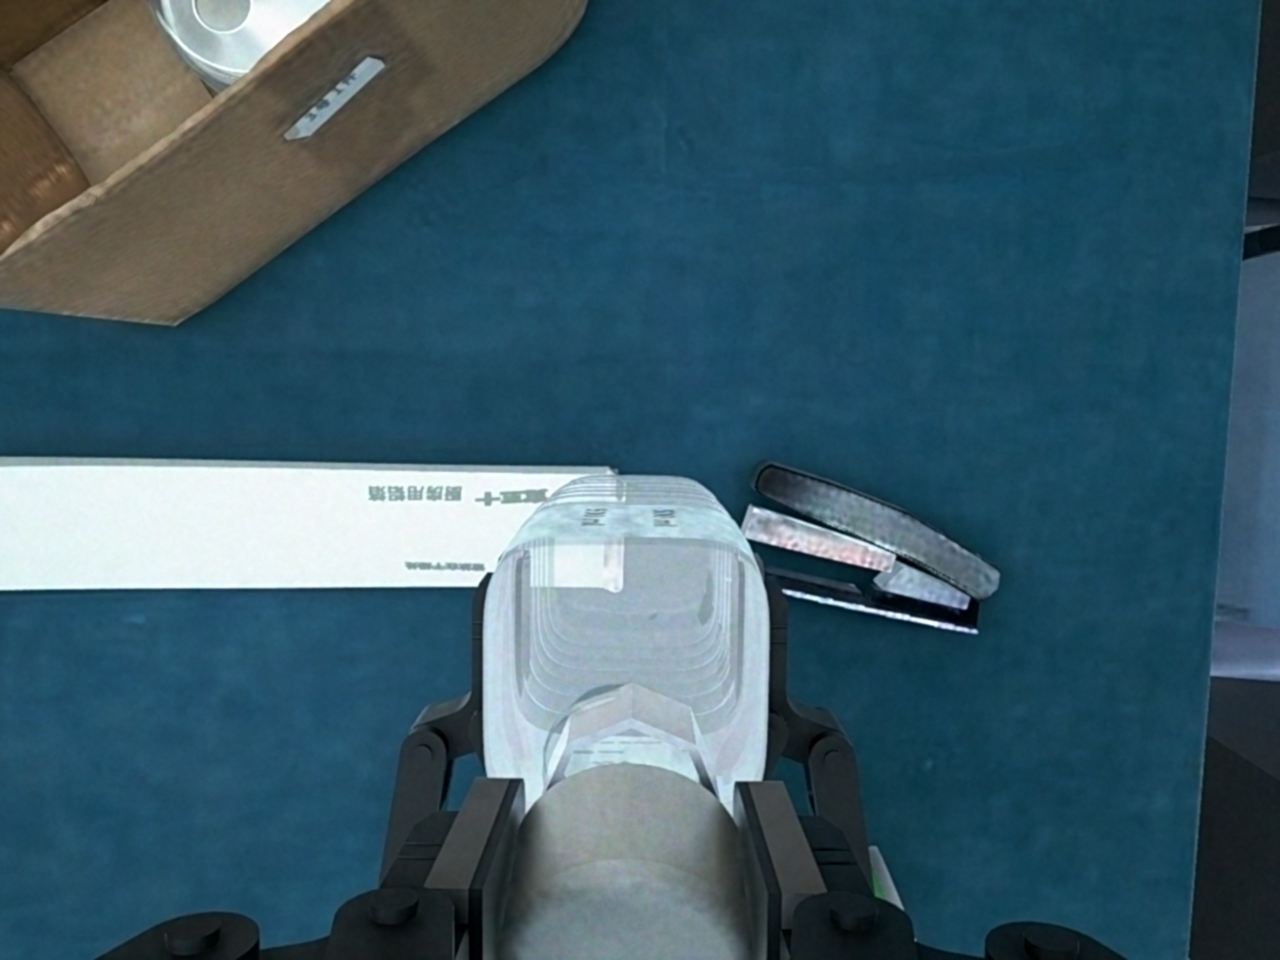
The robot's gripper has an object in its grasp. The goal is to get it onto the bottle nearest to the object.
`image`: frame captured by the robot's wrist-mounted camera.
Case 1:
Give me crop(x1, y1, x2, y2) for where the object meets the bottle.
crop(400, 560, 800, 960)
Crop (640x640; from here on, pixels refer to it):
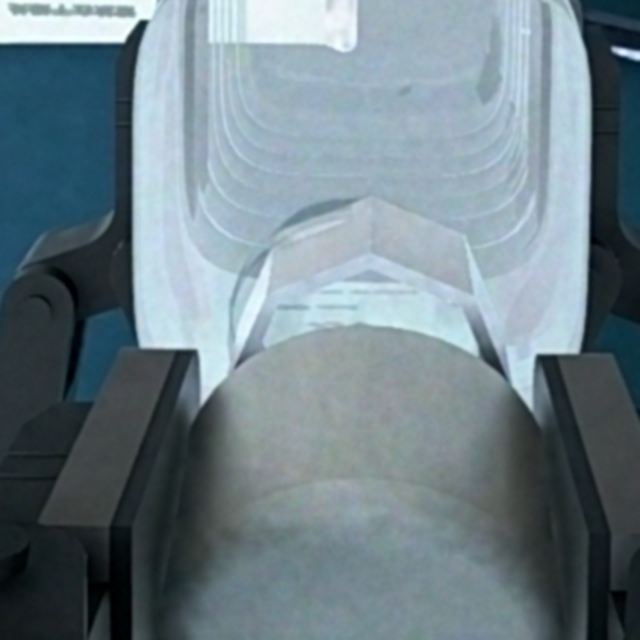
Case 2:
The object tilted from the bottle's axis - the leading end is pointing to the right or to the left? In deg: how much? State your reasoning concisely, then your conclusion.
Leading end at (365, 481)
10 mm back along its center line: (363, 563)
If it were straight, that would be at (364, 538)
The difference has a component of 0.4 px to the left
At about 12.24 px/mm, that's 0.4 / 12.24 = 0.0 mm
Its tail end leans asin(0.0 / 10) = 0° that way
=> 0°
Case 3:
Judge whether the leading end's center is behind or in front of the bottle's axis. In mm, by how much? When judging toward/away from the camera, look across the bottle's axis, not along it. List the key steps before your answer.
Leading end at (365, 481), bottle at (368, 395)
Gap along the axis ≈ 6.5 mm
Pushed straight on, it lands at (366, 448)
Its miss has a component of 52.7 px away from the viewer
Scale that way ≈ 10.54 px/mm
Offset = 52.7 / 10.54 = 5.0 mm
=> Behind, 5.0 mm
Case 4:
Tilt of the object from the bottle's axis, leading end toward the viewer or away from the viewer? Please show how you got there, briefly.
If it were straight, the object would be seen about 26° from end-on
It's seen about 39° from end-on
Its tail end leans 39 - 26 = 13° away from the viewer, so its leading end points toward the viewer
=> Toward
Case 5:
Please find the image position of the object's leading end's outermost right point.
(550, 486)
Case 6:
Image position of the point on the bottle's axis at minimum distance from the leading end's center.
(368, 426)
